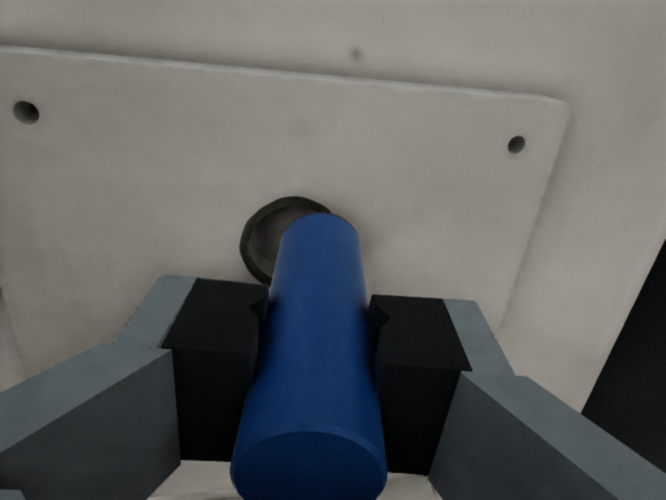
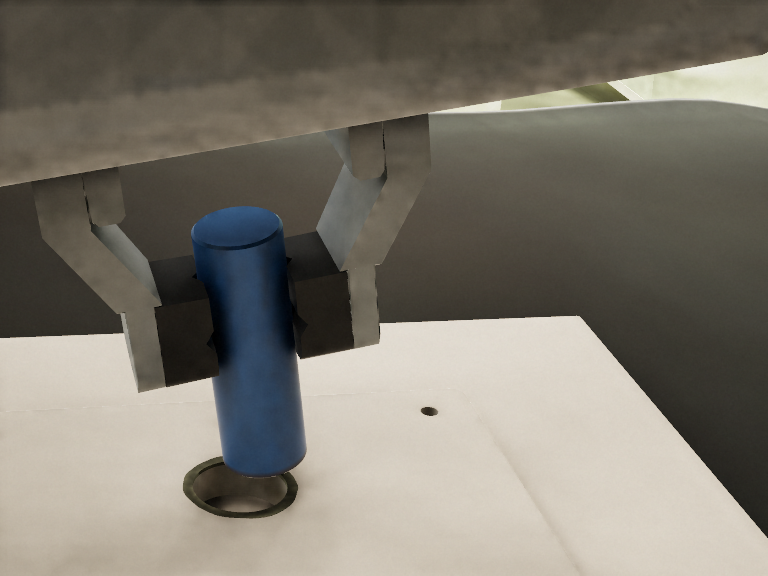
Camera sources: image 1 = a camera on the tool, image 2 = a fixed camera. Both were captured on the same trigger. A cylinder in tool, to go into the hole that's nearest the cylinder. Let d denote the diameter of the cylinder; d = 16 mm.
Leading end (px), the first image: [320, 247]
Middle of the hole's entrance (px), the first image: [292, 246]
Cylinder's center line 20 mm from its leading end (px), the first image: [317, 308]
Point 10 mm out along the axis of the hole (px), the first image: [297, 269]
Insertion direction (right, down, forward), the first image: [-0.18, -0.45, 0.87]
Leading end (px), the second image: [265, 454]
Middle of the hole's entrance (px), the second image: [240, 485]
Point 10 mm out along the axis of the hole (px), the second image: [243, 440]
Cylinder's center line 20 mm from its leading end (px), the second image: [253, 365]
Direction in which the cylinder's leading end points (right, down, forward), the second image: [0.06, 0.86, 0.50]
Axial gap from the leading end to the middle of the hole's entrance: 5.2 mm
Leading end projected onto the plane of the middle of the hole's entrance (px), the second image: [263, 477]
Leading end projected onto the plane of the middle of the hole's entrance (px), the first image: [316, 236]

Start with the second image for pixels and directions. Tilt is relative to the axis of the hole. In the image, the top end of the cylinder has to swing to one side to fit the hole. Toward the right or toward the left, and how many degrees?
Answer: Toward the right, 9°

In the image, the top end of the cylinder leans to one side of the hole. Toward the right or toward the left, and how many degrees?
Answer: Toward the left, 9°

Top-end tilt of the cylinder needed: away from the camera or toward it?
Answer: The top end needs tilting 5° away from the camera.

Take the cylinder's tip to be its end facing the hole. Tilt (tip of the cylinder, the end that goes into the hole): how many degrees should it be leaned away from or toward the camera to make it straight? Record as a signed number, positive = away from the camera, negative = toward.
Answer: -5°

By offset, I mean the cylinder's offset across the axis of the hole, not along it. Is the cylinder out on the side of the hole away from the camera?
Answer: Yes

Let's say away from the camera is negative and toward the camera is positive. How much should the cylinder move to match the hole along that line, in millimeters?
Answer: +3.3 mm

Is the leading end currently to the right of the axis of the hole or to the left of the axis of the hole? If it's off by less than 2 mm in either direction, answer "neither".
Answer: Right

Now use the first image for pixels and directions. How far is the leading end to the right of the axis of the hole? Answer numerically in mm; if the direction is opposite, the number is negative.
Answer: 5.4

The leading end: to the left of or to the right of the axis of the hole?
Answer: Right
